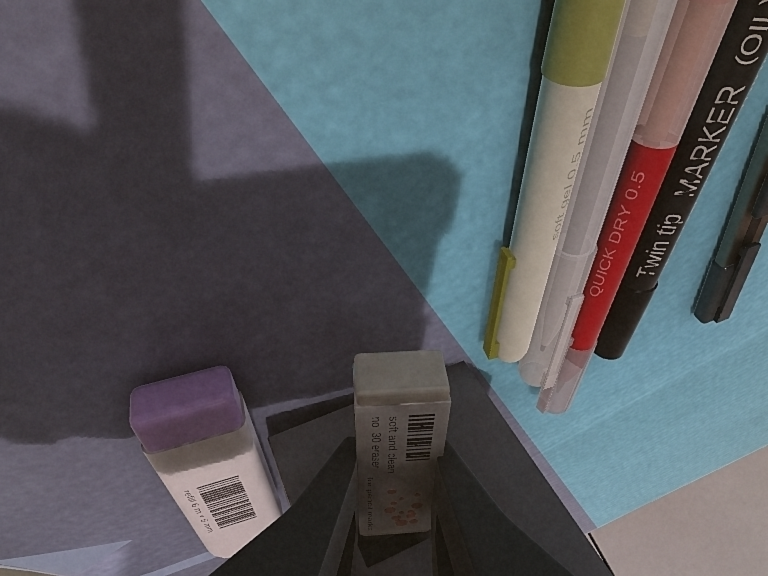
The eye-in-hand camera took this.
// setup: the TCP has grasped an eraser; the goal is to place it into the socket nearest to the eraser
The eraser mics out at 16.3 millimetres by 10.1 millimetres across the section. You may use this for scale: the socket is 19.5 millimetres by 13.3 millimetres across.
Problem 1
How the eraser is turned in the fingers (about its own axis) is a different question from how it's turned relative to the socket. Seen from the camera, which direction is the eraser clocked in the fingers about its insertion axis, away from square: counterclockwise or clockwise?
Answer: counterclockwise
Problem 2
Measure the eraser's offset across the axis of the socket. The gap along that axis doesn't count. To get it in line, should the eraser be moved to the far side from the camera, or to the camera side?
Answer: To the far side from the camera, 2 mm.
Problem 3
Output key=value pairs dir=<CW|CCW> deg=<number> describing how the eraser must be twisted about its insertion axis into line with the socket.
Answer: dir=CCW deg=20
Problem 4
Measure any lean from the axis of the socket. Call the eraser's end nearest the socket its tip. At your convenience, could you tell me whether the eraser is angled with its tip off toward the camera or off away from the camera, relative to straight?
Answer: Toward
